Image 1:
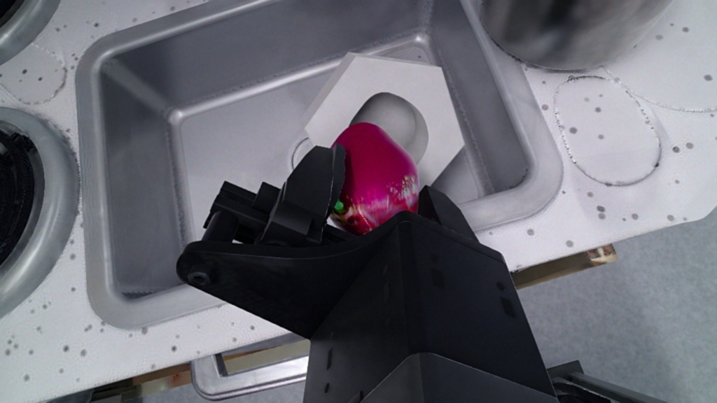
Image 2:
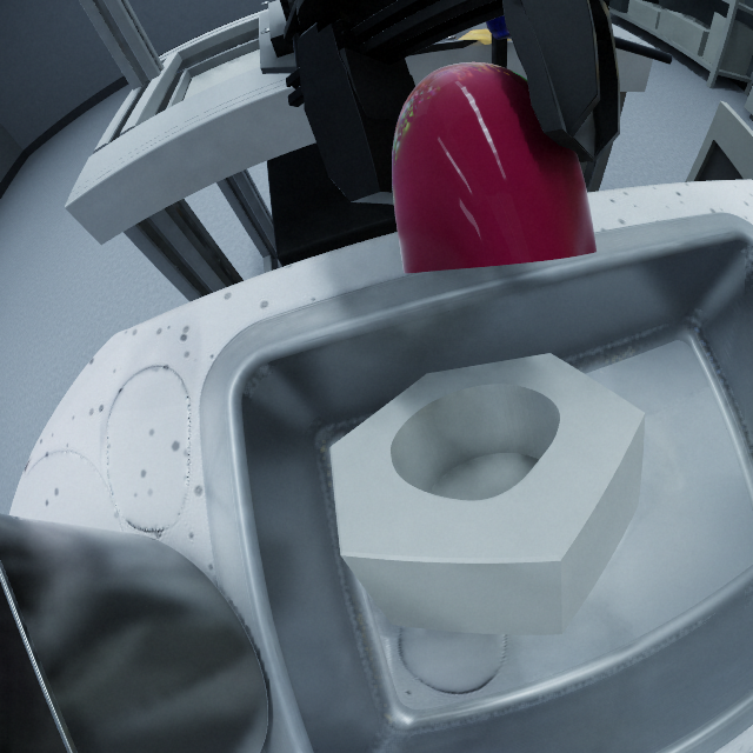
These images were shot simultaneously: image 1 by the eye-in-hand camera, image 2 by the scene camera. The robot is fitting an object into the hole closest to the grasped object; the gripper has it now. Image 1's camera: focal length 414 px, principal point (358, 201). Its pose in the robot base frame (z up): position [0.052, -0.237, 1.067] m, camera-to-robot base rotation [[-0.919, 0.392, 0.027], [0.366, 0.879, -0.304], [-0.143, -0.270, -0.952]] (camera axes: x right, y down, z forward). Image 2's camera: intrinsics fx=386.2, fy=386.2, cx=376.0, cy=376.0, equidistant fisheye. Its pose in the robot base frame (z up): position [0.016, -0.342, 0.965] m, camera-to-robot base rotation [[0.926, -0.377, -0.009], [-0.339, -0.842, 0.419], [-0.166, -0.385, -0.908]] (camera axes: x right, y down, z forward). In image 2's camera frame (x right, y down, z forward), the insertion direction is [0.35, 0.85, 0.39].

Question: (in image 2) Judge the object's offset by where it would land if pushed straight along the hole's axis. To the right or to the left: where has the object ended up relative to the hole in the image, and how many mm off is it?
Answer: To the right, 16.2 mm
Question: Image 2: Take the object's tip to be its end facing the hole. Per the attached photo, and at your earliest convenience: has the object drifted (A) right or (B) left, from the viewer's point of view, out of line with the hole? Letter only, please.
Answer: A
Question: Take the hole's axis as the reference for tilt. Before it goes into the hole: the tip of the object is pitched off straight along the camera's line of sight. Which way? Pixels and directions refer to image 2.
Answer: Toward the lens
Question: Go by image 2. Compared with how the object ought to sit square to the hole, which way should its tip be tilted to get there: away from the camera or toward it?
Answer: Away from the camera
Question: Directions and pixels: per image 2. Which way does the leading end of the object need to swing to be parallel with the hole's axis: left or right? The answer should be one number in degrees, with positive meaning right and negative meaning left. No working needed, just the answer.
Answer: 9
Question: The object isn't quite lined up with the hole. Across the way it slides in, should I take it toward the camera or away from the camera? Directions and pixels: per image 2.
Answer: toward
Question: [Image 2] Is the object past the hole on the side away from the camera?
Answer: Yes
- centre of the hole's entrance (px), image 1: (387, 137)
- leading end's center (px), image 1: (368, 170)
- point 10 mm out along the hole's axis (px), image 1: (391, 142)
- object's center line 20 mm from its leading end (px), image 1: (369, 195)
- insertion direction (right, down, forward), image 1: [-0.14, -0.39, 0.91]
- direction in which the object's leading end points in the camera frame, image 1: [0.00, -0.54, 0.84]
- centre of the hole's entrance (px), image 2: (471, 433)
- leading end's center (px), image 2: (499, 260)
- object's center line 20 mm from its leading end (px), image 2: (483, 165)
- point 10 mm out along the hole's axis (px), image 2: (461, 400)
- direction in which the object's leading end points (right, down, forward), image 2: [0.18, 0.94, 0.29]
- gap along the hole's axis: 38.2 mm
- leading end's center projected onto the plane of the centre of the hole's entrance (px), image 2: (534, 411)
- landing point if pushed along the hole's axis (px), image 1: (356, 146)
